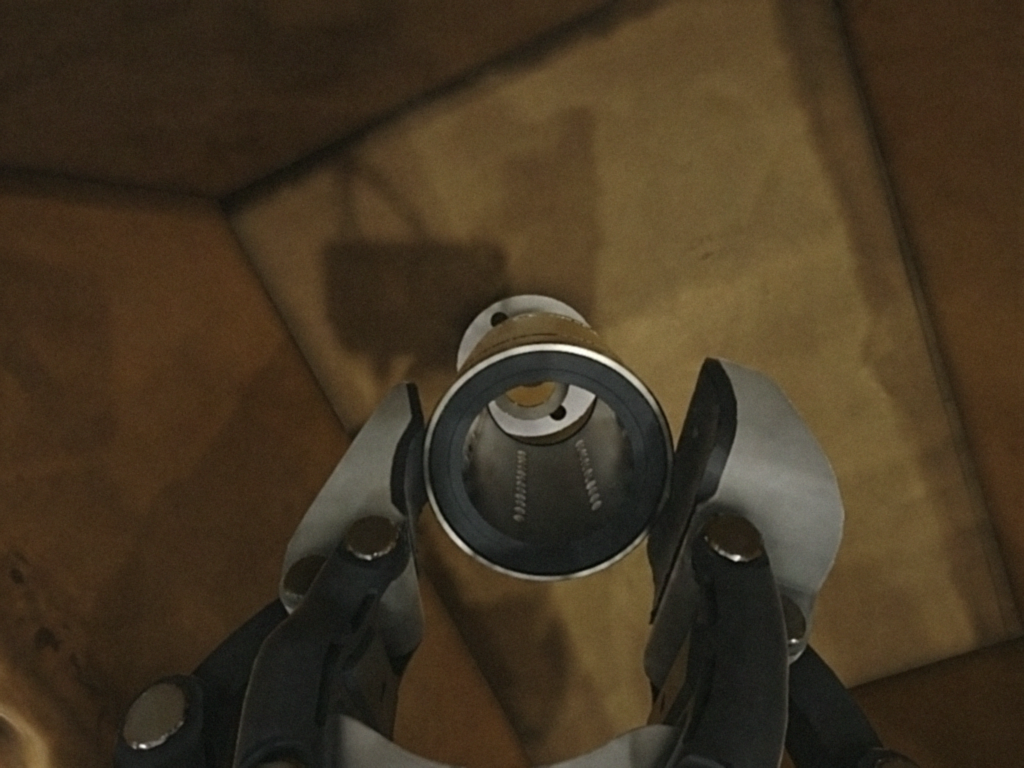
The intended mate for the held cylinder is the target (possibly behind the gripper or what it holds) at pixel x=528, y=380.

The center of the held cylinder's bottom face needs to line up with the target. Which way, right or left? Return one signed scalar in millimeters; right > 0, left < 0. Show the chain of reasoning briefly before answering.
Leading end at [540, 391], target at [528, 380]
Gap along the axis ≈ 11.1 mm
Pushed straight on, it lands at [540, 382]
Its miss has a component of 11.8 px right
Scale that way ≈ 2.92 px/mm
Offset = 11.8 / 2.92 = 4.0 mm
Answer: -4.0
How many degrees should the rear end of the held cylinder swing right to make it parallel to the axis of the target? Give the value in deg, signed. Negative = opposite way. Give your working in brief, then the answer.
Leading end at [540, 391]
50 mm back along its center line: [544, 437]
If it were straight, that would be at [542, 447]
The difference has a component of 2.1 px right
At about 4.23 px/mm, that's 2.1 / 4.23 = 0.5 mm
Its rear end leans asin(0.5 / 50) = 1° that way, so its leading end points left
Answer: -1
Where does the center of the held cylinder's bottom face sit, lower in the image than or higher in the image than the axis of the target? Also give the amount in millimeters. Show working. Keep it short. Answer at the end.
Leading end at [540, 391], target at [528, 380]
Gap along the axis ≈ 11.1 mm
Pushed straight on, it lands at [540, 382]
Its miss has a component of 1.7 px down in the image
Scale that way ≈ 2.83 px/mm
Offset = 1.7 / 2.83 = 0.6 mm
Answer: 0.6 mm lower
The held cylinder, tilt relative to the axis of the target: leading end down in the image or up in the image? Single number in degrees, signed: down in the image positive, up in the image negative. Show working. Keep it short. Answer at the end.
Leading end at [540, 391]
50 mm back along its center line: [544, 437]
If it were straight, that would be at [542, 447]
The difference has a component of 9.7 px up in the image
At about 3.98 px/mm, that's 9.7 / 3.98 = 2.4 mm
Its rear end leans asin(2.4 / 50) = 3° that way, so its leading end points down in the image
Answer: 3
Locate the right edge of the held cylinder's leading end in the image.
[620, 392]
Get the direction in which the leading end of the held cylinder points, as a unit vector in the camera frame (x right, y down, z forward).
[0.03, -0.21, 0.98]
